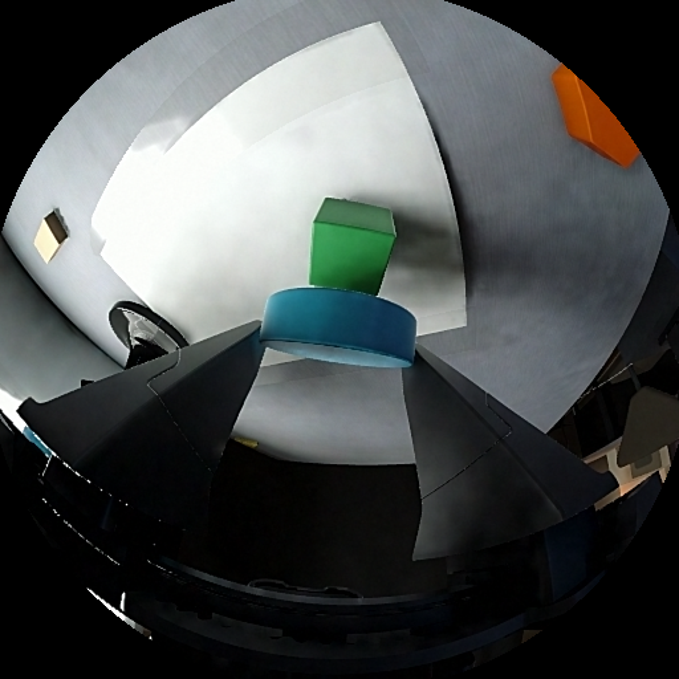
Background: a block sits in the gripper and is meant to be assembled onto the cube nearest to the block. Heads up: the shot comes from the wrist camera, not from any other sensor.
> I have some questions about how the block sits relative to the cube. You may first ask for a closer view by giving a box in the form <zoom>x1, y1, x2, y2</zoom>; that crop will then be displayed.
<zoom>250, 140, 490, 380</zoom>
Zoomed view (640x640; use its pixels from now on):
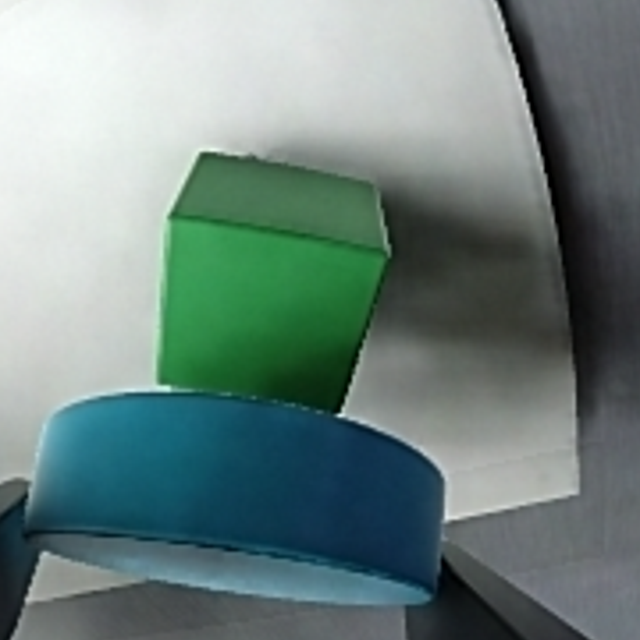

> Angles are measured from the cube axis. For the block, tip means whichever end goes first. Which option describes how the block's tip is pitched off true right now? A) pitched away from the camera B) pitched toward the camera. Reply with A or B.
B

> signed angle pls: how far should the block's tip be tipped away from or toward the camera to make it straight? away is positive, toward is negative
+28.9°

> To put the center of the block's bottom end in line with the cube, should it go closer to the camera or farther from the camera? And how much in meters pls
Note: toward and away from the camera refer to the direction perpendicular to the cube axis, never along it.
Closer, 0.0140 m

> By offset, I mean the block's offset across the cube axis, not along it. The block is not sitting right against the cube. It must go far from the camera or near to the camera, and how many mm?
Near to the camera, by 14.0 mm.

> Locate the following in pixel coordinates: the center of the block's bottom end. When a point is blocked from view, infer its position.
(243, 466)

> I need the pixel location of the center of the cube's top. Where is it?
(262, 324)

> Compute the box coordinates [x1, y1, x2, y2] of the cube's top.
[152, 213, 394, 420]

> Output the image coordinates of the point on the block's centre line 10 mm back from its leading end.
(232, 542)

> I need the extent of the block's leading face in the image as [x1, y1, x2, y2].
[45, 387, 446, 514]

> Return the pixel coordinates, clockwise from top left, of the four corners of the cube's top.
(163, 213), (394, 254), (341, 420), (152, 388)

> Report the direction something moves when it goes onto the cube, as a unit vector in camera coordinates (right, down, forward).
[0.10, -0.78, 0.62]

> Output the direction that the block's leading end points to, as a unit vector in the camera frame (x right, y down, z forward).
[0.14, -0.98, 0.16]

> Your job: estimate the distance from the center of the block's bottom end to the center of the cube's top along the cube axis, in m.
0.0121 m

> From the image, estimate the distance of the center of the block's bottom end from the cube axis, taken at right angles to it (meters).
0.0140 m
